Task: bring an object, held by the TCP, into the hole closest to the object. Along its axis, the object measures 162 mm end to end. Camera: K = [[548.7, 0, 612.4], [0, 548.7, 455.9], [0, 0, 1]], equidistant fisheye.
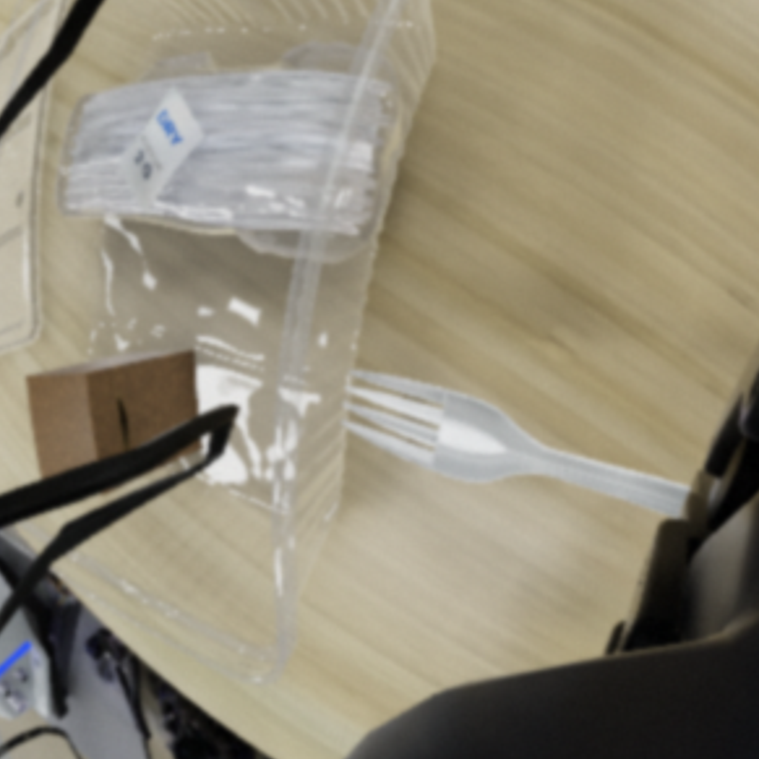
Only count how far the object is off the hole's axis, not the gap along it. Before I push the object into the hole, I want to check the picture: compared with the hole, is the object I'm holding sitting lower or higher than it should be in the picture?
higher
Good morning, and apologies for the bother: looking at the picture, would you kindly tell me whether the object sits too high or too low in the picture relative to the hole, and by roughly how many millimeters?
Too high, by 14 mm
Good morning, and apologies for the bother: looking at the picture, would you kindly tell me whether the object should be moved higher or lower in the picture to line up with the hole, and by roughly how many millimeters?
Lower, by 14 mm
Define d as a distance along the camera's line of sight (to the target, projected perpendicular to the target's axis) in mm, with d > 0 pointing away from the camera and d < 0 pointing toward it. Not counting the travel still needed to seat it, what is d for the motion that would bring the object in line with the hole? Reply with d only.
10
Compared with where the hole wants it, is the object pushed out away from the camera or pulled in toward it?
Pulled in
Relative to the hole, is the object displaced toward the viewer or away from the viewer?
Toward the viewer
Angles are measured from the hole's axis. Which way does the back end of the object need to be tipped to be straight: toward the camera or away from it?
The back end needs to be tipped away from the camera.
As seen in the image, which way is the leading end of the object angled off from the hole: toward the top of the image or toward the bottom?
top
